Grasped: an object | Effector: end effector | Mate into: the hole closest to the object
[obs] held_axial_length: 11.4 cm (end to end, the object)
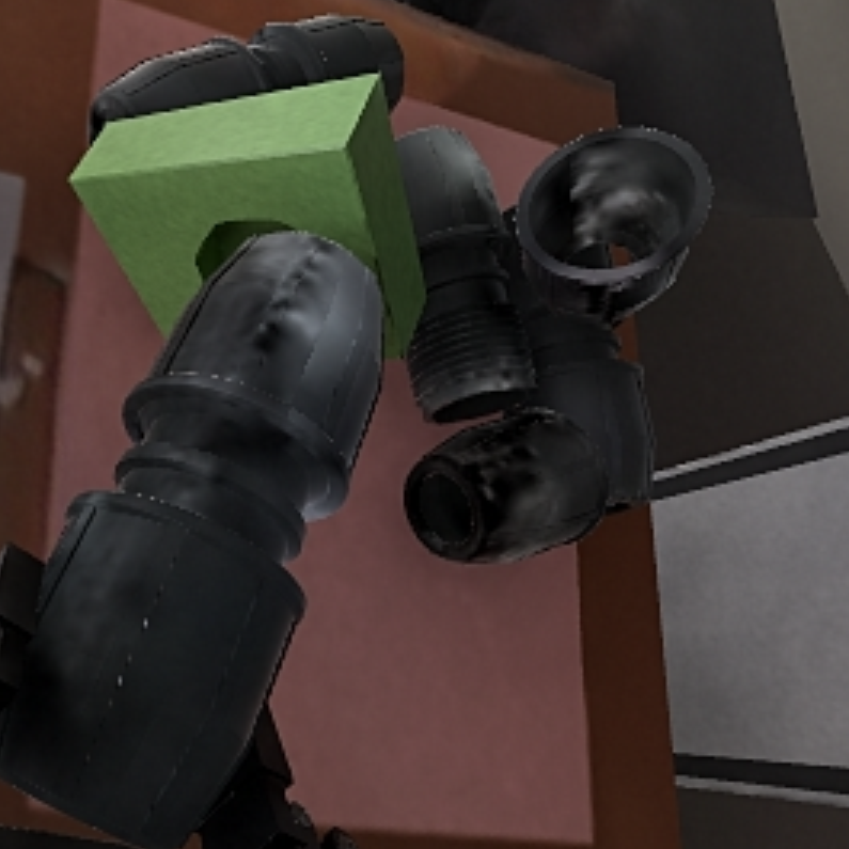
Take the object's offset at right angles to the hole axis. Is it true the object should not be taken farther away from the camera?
No

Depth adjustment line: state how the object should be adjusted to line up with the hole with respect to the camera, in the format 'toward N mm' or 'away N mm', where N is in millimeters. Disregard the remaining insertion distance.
away 24 mm

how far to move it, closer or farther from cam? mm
farther, 24 mm

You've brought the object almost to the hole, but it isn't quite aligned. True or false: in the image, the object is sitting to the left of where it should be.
False
